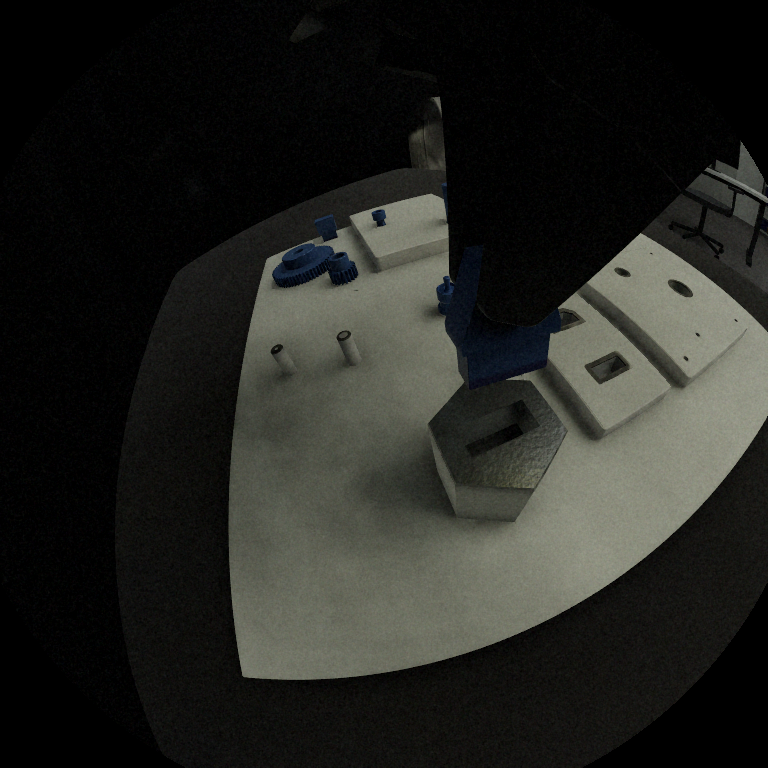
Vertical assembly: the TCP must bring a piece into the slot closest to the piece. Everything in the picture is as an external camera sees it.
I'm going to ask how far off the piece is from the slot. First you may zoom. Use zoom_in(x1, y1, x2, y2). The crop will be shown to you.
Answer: zoom_in(390, 260, 590, 460)
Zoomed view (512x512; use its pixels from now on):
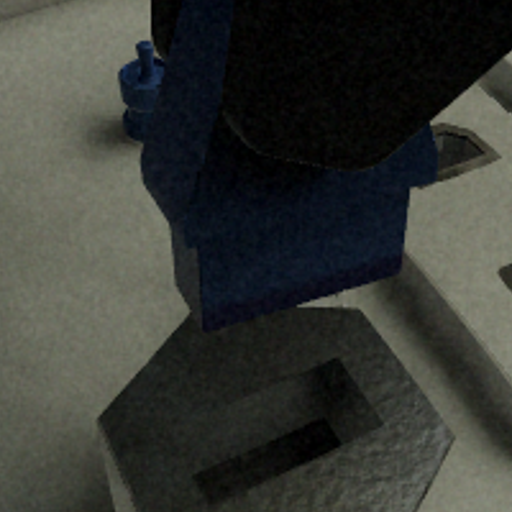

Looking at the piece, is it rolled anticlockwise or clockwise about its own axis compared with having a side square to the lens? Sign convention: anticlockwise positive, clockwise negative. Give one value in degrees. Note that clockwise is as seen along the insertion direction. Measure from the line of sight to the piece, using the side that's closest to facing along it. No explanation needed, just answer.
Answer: 27

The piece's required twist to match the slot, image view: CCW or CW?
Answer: CCW

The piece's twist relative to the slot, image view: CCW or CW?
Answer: CW

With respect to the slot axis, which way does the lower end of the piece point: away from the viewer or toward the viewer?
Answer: toward
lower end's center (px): [289, 278]
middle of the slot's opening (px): [278, 428]
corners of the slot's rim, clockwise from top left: [168, 429], [337, 357], [384, 424], [207, 506]
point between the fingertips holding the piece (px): [269, 121]
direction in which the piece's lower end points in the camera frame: [0.23, 0.75, 0.62]

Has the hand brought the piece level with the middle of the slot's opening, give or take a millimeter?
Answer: no
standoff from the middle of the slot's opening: 23.8 mm
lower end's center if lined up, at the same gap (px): [296, 277]
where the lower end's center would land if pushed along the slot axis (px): [272, 429]
